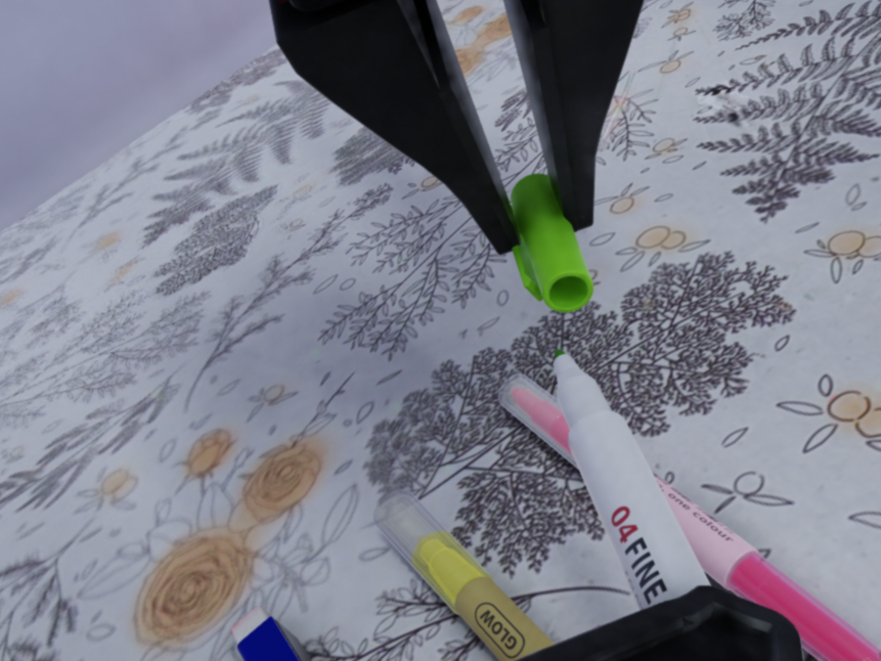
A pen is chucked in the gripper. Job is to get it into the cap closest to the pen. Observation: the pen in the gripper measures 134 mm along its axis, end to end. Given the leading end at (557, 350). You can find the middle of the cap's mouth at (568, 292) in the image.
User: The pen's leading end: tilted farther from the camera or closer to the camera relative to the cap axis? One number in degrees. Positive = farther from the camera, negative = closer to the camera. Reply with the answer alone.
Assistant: 1

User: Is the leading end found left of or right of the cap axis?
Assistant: left

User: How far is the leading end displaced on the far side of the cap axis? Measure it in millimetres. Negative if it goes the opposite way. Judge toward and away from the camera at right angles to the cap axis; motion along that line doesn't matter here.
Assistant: -8
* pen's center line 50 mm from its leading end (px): (654, 554)
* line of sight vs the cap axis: 38°
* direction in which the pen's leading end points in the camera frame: [-0.23, -0.66, 0.72]
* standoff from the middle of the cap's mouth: 26 mm
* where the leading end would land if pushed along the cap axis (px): (533, 270)
